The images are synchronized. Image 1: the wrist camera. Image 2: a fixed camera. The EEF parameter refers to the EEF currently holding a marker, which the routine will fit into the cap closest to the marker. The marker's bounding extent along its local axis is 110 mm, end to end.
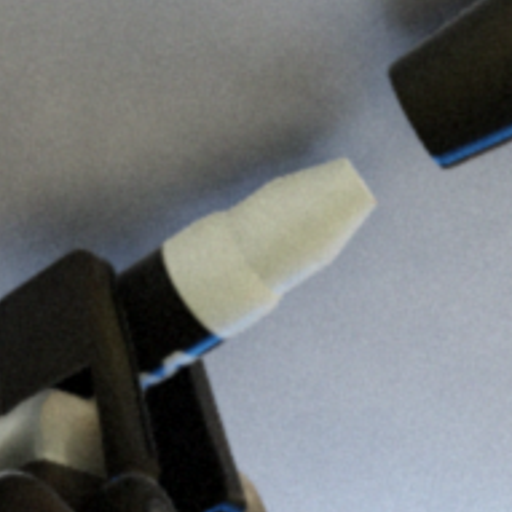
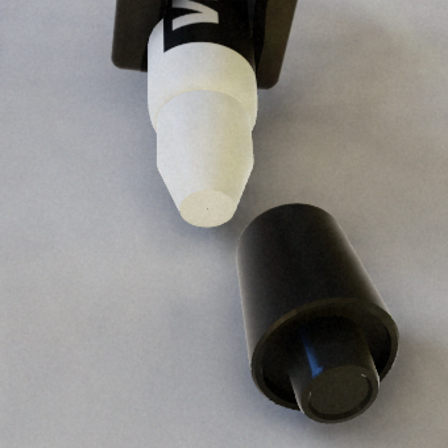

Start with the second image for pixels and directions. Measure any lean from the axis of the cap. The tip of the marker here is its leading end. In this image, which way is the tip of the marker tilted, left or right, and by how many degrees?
Left, 9 degrees
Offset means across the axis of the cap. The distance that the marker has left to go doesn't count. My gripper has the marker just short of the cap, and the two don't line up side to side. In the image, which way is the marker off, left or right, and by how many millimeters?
Left, 10 mm
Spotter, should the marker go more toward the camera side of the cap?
No
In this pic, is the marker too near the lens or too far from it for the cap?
Too near
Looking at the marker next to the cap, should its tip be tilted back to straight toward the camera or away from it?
Its tip should be tilted back toward the camera.
